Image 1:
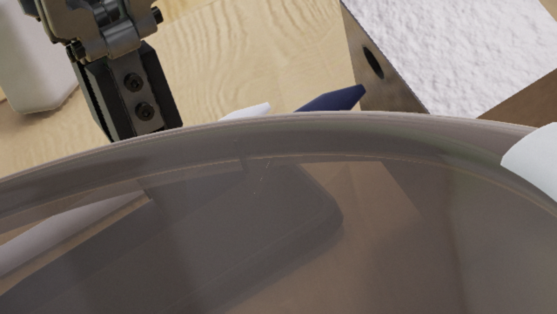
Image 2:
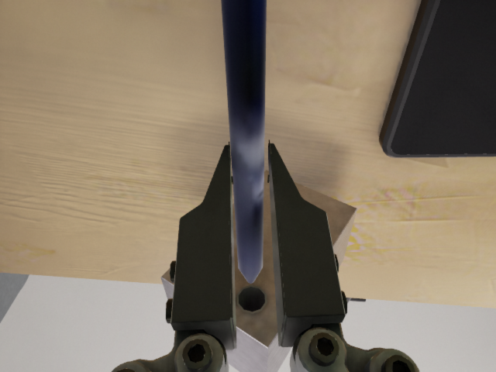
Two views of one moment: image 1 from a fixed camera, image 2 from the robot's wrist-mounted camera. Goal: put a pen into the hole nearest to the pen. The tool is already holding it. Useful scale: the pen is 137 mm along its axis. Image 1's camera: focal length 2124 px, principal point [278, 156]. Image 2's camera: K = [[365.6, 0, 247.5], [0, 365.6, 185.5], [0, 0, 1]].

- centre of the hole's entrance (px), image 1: [373, 63]
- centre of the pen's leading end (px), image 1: [363, 87]
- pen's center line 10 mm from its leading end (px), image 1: [337, 103]
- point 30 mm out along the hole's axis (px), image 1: [295, 110]
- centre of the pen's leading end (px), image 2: [250, 280]
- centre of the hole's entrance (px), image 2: [251, 298]
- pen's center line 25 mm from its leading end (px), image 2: [249, 246]
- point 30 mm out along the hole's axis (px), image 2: [251, 260]
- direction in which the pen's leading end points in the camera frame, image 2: [0.02, 0.73, 0.68]
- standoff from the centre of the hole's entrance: 6.7 mm
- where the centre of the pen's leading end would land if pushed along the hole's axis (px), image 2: [250, 288]
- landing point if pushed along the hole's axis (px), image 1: [380, 77]
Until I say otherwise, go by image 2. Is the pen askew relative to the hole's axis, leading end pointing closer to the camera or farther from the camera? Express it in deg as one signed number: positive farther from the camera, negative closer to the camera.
0
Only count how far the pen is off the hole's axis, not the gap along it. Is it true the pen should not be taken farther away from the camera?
Yes
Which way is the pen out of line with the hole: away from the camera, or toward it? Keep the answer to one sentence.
It is out of line away from the camera.
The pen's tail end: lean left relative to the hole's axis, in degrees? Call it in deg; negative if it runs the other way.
0
